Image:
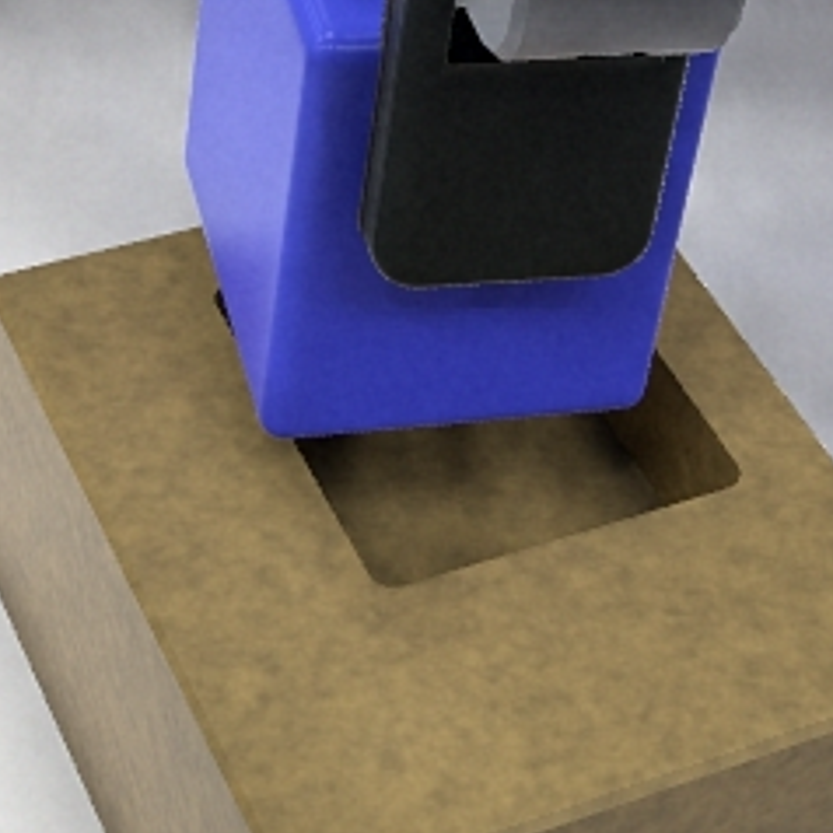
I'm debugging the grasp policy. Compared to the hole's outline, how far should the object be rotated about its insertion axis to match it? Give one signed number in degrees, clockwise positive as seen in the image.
-10.2°
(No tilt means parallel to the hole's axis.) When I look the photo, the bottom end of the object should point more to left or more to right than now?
right
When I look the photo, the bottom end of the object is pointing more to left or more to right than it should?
left
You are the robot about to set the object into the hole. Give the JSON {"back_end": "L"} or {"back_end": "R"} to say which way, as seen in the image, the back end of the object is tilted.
{"back_end": "R"}
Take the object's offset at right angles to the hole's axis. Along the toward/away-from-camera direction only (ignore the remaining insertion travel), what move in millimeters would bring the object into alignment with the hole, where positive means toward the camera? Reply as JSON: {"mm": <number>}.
{"mm": 8}
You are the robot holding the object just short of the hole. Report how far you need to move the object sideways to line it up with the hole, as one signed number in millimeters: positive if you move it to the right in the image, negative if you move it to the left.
+6 mm
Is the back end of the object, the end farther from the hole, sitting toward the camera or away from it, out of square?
Away from it
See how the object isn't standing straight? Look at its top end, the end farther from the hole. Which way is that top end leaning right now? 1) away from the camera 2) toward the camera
1
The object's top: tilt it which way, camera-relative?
Toward the camera.
